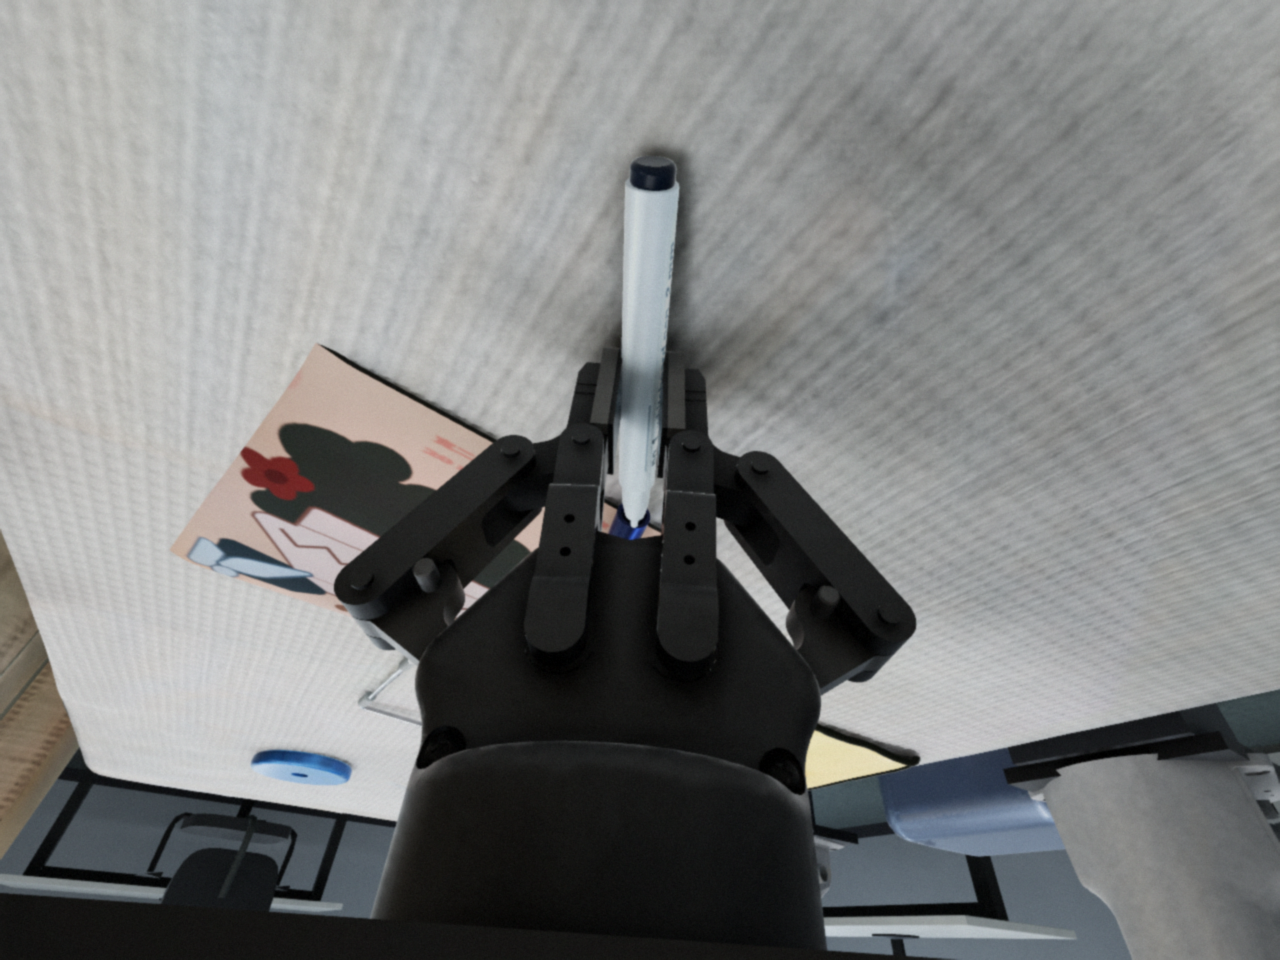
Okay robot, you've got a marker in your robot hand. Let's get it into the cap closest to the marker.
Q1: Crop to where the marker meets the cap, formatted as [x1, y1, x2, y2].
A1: [580, 470, 710, 600]
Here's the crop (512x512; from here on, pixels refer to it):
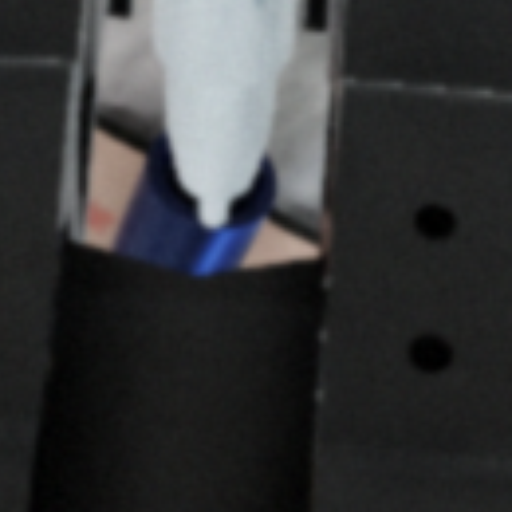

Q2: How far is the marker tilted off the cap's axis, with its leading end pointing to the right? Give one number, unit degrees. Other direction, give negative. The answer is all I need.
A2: +14

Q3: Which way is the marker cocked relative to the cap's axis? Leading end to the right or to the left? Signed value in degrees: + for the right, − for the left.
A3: +14

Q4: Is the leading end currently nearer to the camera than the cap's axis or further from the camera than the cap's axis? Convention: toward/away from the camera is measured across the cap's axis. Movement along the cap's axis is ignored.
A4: nearer

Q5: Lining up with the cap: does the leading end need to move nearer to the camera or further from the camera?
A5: further
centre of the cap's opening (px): (213, 172)
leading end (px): (213, 216)
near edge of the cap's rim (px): (195, 210)
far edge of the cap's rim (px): (230, 135)
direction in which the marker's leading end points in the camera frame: [-0.04, 0.71, 0.71]
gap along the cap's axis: 3 mm
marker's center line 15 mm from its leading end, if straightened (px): (253, 132)
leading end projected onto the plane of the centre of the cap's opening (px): (206, 233)
